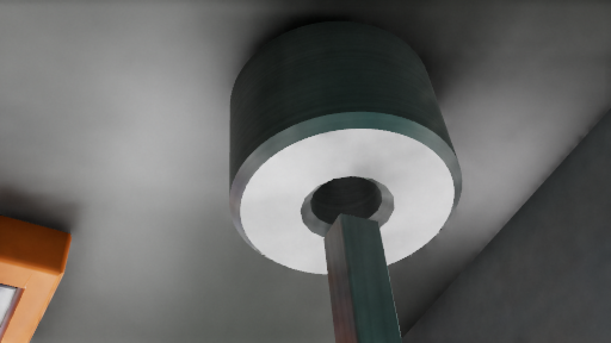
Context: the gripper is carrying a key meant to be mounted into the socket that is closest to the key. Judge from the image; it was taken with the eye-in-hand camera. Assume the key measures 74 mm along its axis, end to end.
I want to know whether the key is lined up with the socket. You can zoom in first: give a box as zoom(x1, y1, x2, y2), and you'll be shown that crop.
zoom(220, 100, 460, 340)
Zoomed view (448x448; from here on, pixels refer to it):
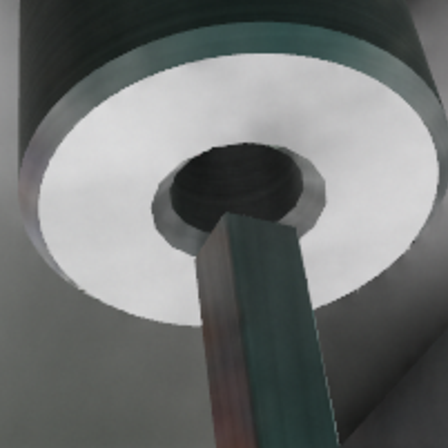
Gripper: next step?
It's lined up and straight, so push it straight in.
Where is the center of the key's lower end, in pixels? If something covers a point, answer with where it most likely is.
x=244, y=241
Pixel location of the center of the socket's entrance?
x=239, y=204
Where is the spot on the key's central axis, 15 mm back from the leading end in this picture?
x=265, y=371
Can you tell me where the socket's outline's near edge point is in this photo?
x=229, y=148
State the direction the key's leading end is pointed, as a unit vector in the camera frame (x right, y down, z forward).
[-0.07, -0.71, 0.70]
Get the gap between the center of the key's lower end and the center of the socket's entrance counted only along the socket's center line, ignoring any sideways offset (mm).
5
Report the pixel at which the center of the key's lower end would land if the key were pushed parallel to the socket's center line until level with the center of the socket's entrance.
x=238, y=203
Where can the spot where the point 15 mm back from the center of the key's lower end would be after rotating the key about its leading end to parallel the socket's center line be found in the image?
x=266, y=369
